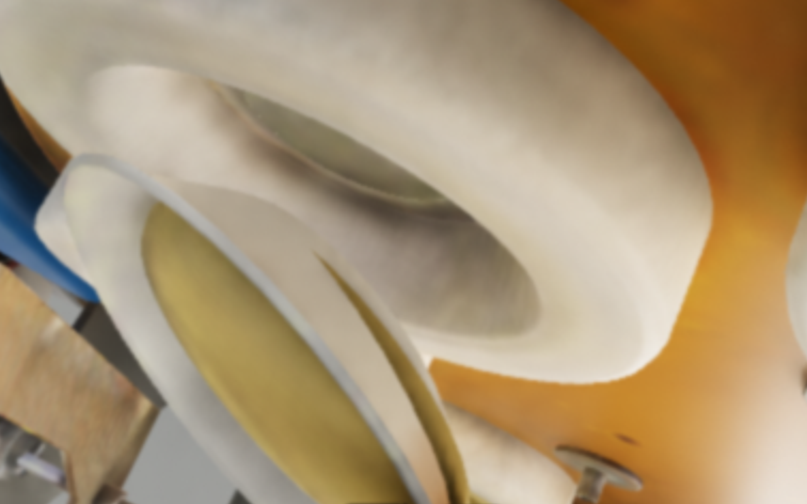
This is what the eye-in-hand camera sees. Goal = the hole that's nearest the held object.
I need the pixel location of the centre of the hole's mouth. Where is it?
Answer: [310, 219]
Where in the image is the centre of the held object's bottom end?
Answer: [323, 336]
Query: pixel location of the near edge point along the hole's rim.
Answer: [346, 130]
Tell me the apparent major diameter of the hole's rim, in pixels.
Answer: 500 px
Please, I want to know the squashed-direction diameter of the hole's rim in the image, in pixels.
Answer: 152 px
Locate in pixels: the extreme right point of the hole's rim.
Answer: [526, 334]
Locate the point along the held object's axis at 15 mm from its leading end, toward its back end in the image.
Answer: [239, 406]
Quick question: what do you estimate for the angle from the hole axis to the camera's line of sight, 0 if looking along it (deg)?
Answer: 72 degrees
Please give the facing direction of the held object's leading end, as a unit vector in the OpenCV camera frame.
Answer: [0.71, -0.56, 0.41]
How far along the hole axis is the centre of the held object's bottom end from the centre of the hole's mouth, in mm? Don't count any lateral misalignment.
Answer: 15 mm
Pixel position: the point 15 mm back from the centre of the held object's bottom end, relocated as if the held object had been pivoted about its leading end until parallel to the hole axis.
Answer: [272, 436]
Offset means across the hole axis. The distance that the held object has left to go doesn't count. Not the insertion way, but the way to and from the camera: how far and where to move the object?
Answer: 4 mm farther from the camera
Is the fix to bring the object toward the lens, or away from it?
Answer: Away from the lens, 4 mm.
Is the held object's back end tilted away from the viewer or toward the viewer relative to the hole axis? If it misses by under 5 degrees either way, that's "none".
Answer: Toward
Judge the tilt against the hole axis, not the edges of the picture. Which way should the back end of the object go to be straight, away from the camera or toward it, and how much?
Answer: Away from the camera, 9 degrees.
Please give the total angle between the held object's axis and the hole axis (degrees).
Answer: 24 degrees
